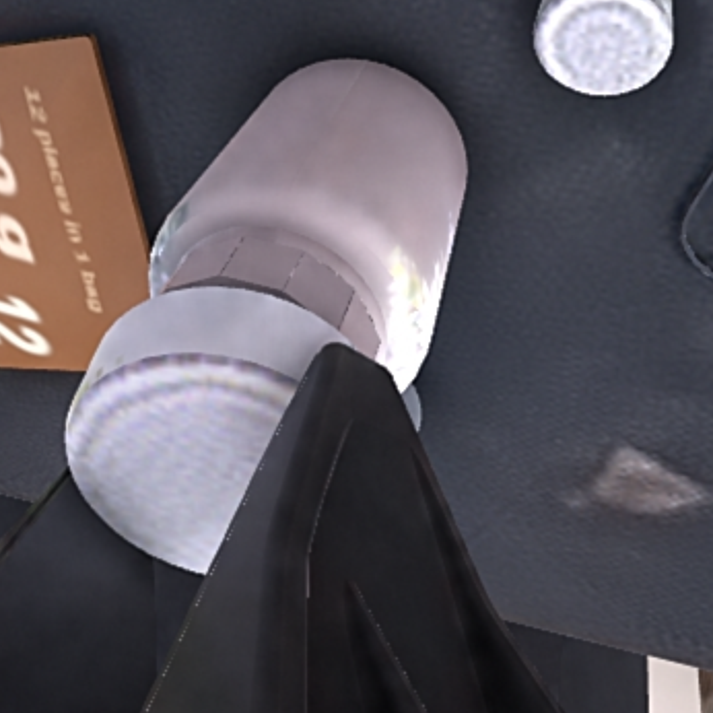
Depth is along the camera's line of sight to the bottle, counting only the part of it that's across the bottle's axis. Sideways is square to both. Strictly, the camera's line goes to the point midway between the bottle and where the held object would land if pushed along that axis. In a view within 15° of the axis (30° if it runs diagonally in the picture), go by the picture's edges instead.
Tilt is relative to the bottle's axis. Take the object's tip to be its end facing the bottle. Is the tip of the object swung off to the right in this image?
No.

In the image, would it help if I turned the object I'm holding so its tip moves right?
Yes

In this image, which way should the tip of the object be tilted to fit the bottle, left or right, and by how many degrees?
Right, 9 degrees
